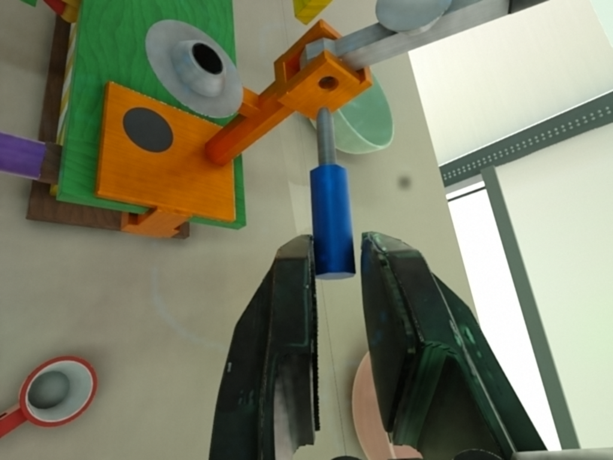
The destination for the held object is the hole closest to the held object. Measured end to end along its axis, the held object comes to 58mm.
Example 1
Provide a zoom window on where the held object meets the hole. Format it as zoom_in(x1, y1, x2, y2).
zoom_in(270, 50, 410, 190)
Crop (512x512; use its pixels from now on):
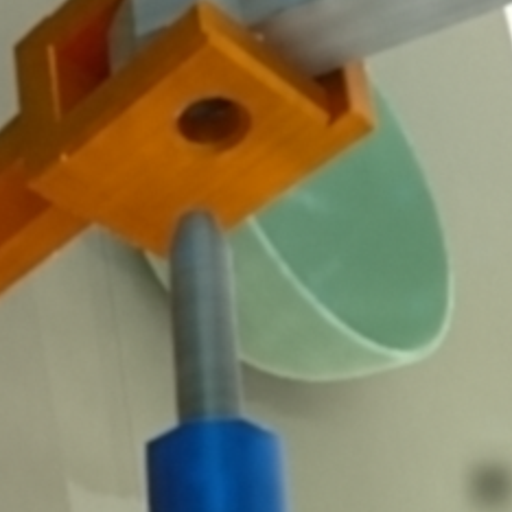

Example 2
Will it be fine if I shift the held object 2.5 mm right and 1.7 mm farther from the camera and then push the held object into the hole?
Not yet. Swing the held object's tail end 3 degrees right, pivoting on its leading end. Then make that move, and guide it straight in.

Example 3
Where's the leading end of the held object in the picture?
(196, 219)

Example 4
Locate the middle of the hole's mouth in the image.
(210, 126)

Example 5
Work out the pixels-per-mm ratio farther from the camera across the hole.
7.0

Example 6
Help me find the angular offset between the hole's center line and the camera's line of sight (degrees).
50 degrees

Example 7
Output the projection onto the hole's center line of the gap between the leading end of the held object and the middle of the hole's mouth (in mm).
11.6 mm

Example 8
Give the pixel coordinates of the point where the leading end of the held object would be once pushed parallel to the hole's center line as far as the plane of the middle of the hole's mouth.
(183, 119)

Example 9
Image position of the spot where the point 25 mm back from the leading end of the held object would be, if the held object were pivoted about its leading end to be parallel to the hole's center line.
(228, 456)

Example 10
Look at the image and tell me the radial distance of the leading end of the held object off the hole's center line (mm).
3.0 mm
